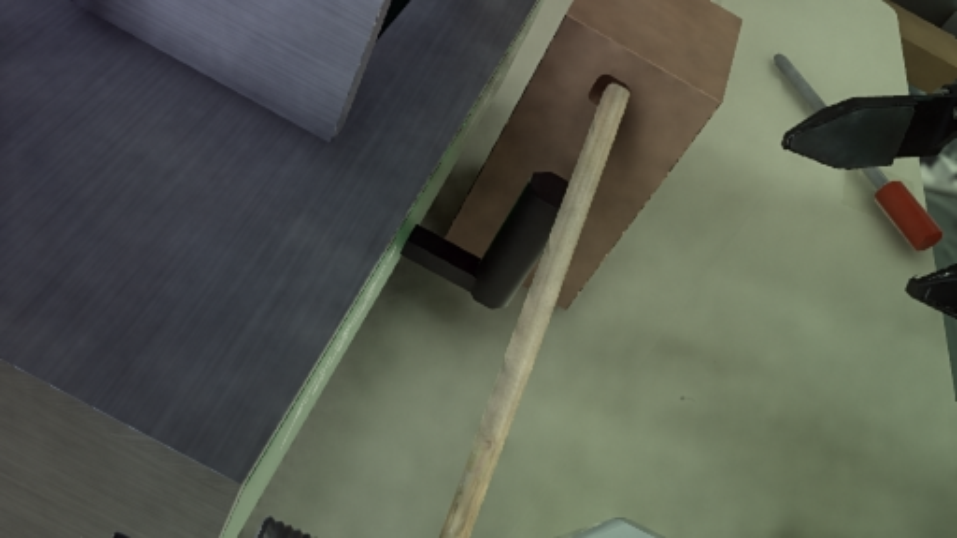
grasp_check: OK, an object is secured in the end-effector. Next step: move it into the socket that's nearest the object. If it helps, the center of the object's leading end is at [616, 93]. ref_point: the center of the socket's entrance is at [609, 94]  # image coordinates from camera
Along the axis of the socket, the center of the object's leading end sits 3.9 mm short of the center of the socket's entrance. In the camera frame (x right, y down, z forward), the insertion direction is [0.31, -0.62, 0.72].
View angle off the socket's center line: 31°

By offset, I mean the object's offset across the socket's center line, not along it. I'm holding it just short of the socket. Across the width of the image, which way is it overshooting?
To the right.

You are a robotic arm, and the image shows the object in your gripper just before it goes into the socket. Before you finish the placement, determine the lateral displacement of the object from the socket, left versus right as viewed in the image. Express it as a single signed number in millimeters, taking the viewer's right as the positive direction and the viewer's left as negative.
+2 mm
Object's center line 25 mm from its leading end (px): [597, 146]
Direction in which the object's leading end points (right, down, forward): [0.32, -0.76, 0.56]
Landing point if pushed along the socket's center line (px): [619, 87]

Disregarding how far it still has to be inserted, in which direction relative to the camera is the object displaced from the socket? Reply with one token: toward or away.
toward
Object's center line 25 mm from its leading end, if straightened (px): [600, 132]
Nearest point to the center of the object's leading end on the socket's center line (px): [606, 99]

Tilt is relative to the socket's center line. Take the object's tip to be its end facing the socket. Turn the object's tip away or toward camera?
away
